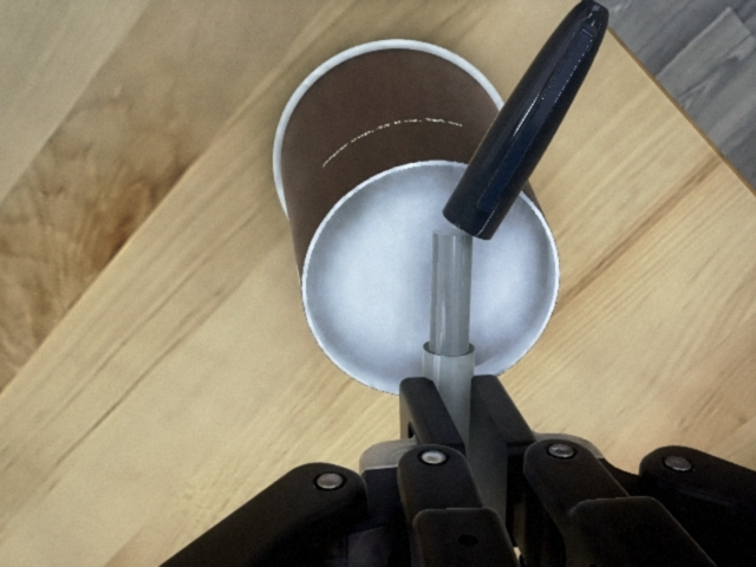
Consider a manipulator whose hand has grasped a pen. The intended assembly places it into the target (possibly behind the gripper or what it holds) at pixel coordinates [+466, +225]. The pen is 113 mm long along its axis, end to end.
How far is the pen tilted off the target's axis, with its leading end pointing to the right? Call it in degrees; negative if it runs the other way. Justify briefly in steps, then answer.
Leading end at (452, 231)
30 mm back along its center line: (448, 361)
If it were straight, that would be at (388, 340)
The difference has a component of 61.9 px to the right
At about 4.36 px/mm, that's 61.9 / 4.36 = 14.2 mm
Its tail end leans asin(14.2 / 30) = 28° that way, so its leading end points to the left
So: -28
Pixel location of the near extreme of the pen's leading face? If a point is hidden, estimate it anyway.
(449, 235)
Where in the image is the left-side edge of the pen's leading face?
(432, 230)
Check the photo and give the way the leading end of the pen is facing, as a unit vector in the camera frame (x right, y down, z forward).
[0.01, -0.97, -0.25]
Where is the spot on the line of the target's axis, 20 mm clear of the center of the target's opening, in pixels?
(421, 300)
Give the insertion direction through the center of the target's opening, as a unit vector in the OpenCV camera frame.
[0.46, -0.82, -0.34]
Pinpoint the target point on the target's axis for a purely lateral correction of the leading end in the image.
(459, 235)
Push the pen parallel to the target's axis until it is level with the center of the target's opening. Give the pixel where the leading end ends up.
(458, 221)
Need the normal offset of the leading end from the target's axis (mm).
1.8 mm
